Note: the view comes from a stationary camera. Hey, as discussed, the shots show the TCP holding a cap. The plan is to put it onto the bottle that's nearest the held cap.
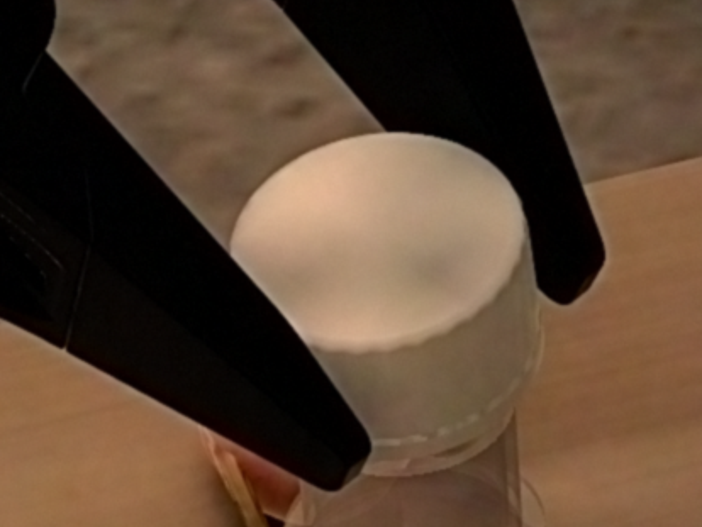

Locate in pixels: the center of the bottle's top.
(402, 402)

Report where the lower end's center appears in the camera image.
(398, 352)

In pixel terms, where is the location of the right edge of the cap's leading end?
(543, 331)

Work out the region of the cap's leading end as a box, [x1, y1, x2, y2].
[254, 246, 544, 463]

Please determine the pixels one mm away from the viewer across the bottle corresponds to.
5.7

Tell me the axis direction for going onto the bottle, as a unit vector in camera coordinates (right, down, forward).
[0.11, 0.77, 0.62]

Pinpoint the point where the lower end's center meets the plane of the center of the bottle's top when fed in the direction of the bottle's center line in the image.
(401, 382)

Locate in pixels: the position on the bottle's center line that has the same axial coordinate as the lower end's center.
(399, 372)

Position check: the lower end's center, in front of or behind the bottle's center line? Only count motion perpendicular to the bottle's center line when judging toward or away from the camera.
Behind

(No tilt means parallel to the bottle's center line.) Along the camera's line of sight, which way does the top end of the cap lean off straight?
Toward the camera

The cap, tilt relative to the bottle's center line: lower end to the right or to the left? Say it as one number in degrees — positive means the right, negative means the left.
4
